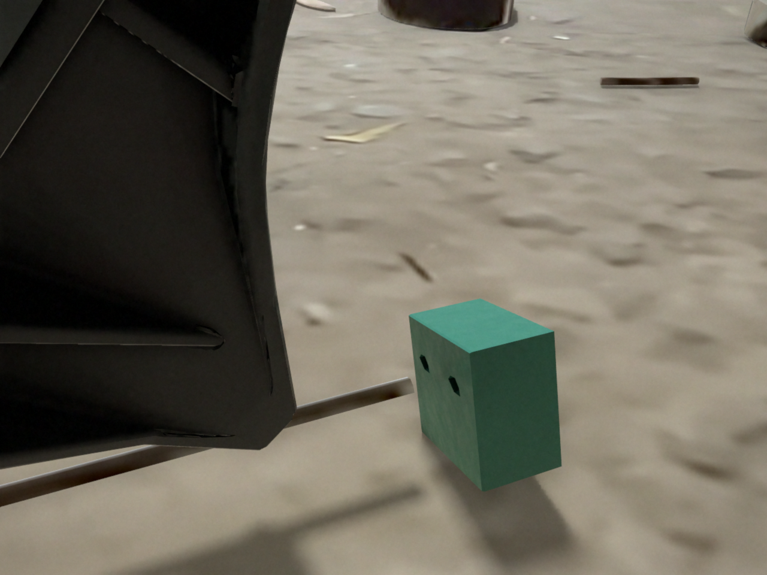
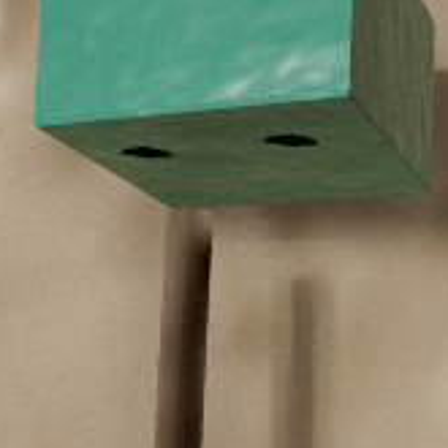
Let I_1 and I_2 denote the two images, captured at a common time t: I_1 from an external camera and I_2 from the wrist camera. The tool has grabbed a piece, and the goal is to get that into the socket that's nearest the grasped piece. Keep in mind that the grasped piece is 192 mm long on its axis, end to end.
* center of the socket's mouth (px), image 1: (424, 362)
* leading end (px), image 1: (410, 384)
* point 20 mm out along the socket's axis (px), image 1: (342, 383)
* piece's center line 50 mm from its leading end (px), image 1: (182, 445)
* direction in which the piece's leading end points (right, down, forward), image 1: [0.93, -0.20, 0.30]
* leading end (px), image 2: (191, 210)
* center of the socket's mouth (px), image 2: (144, 152)
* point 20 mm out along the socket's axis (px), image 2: (133, 349)
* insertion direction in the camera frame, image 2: [0.05, -0.99, 0.11]
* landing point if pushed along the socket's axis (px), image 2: (194, 157)
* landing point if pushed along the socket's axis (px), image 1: (433, 378)
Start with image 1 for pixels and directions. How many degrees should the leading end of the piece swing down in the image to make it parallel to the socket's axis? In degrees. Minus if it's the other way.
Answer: 0
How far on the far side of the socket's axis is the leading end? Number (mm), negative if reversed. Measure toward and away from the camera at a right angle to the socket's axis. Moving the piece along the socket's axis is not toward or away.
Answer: -3.0
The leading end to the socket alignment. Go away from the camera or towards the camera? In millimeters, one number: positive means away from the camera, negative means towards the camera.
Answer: 3.0
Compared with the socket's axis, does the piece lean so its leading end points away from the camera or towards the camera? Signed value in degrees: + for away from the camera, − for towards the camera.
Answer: -1
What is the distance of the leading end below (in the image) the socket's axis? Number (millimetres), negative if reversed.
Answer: 4.1
